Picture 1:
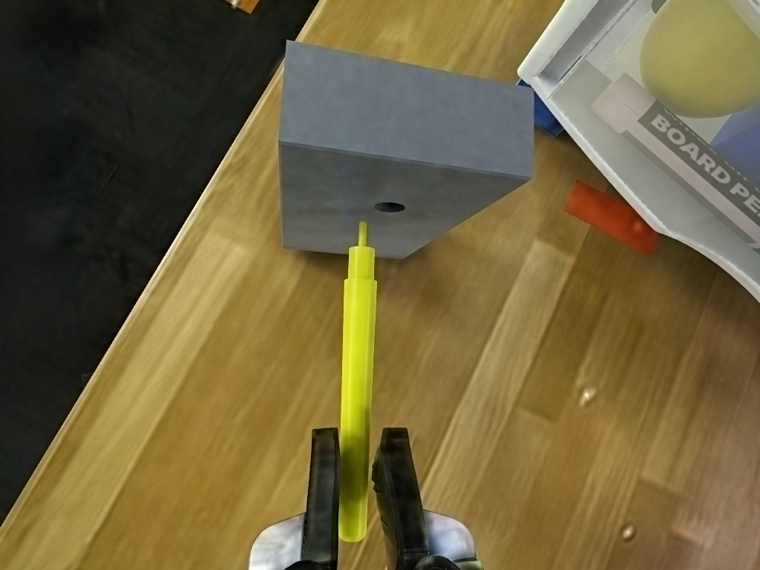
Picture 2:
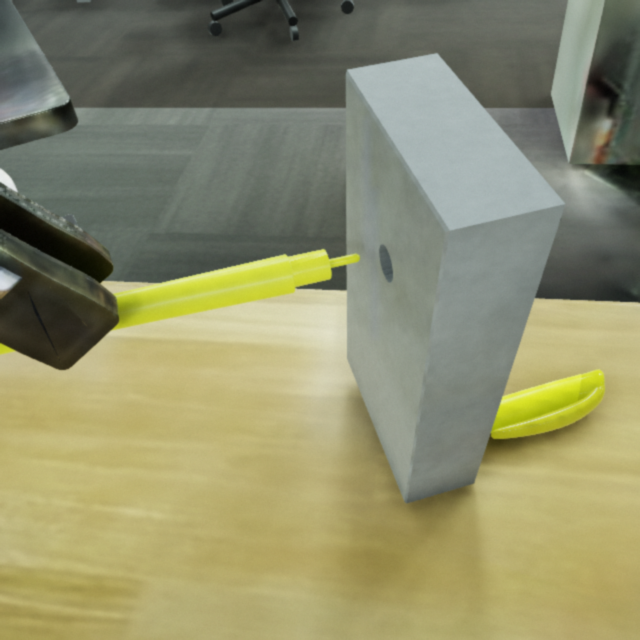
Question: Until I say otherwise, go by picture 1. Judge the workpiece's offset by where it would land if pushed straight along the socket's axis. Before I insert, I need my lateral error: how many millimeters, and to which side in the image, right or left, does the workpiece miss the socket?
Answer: 8.6 mm, left
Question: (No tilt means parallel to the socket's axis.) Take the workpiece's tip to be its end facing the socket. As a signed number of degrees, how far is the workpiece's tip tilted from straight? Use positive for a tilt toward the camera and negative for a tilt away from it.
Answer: -2°
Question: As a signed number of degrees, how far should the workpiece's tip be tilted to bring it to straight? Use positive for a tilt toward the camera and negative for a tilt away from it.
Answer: +2°
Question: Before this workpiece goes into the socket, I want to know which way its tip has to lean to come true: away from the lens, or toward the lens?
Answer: Toward the lens
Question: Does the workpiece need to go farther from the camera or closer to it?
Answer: Closer to the camera, by 1.9 mm.
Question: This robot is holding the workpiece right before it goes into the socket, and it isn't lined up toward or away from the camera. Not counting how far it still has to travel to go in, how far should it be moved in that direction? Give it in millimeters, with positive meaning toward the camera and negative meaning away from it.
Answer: +1.9 mm
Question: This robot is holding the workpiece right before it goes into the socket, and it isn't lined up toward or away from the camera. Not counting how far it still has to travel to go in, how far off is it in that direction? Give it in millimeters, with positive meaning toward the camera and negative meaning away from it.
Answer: -1.9 mm
